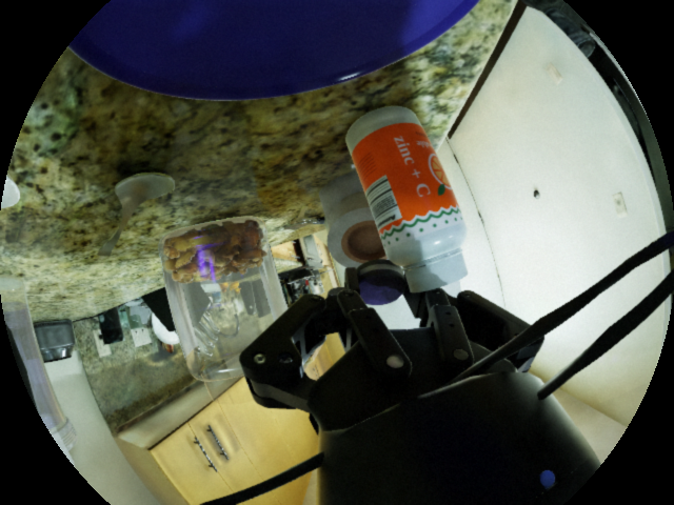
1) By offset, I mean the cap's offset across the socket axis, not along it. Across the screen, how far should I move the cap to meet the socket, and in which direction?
4 mm to the left

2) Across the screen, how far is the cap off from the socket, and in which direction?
4 mm to the right

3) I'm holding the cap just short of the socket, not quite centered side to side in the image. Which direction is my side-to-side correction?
Leftward.

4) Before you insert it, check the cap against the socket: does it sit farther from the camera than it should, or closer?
Farther

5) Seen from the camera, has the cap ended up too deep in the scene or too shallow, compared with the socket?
Too deep

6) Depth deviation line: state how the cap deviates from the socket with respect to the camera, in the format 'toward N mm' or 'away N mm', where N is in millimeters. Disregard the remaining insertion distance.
away 6 mm
